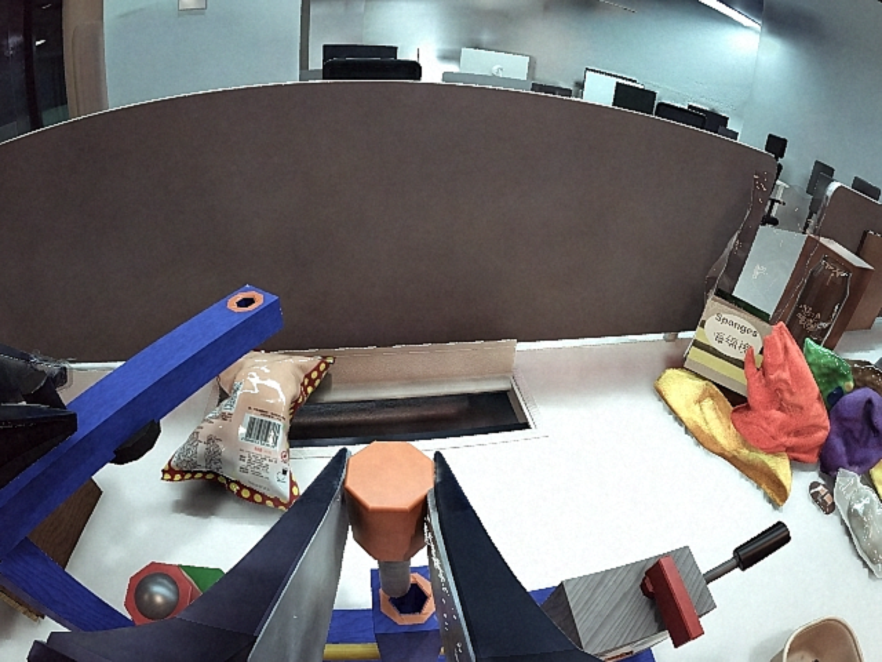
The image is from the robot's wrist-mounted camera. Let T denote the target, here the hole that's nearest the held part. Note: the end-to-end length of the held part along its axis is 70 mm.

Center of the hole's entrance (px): [408, 598]
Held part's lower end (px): [395, 589]
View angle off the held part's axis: 22 degrees
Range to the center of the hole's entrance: 16.0 cm
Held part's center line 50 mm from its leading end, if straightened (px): [393, 524]
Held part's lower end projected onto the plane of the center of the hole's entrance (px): [395, 593]
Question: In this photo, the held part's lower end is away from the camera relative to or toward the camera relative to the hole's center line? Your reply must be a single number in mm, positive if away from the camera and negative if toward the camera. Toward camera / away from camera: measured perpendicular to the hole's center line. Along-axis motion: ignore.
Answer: +2.0
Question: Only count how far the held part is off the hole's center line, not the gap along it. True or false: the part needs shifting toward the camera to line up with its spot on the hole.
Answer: True
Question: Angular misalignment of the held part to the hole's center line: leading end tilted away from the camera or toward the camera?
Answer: Toward
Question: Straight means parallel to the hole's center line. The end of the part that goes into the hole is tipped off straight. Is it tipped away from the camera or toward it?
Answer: toward
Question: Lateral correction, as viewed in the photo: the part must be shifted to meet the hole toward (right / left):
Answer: Right
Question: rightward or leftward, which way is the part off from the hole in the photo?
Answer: leftward
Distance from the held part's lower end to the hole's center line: 4.9 mm
